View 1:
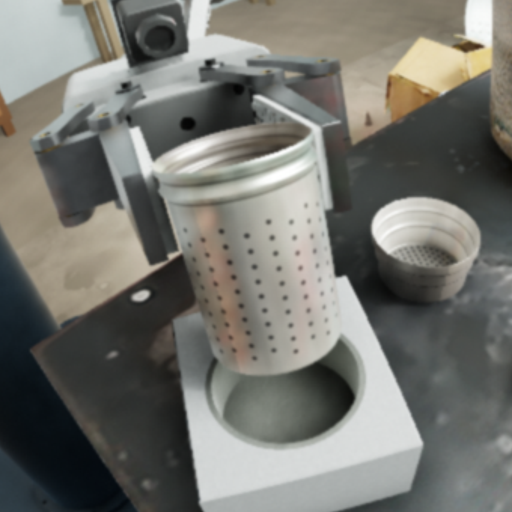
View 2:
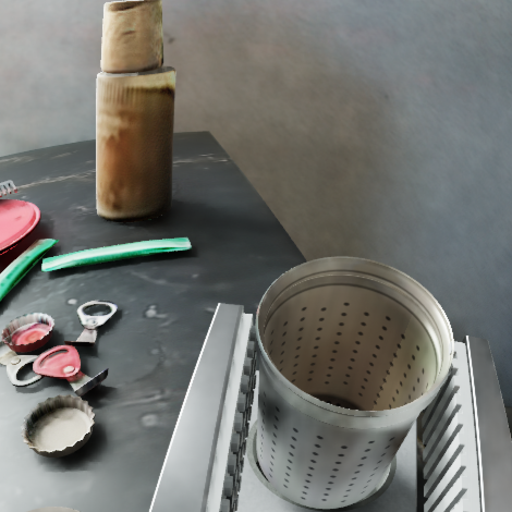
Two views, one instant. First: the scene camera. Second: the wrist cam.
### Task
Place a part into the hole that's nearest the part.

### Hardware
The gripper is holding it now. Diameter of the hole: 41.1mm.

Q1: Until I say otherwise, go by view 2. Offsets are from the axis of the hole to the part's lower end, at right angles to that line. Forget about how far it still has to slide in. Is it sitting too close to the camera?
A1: Yes

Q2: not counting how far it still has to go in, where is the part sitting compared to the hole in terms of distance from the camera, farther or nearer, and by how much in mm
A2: nearer, 7.7 mm

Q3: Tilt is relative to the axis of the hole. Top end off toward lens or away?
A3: toward

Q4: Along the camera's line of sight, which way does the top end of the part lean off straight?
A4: Toward the camera

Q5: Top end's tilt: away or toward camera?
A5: toward
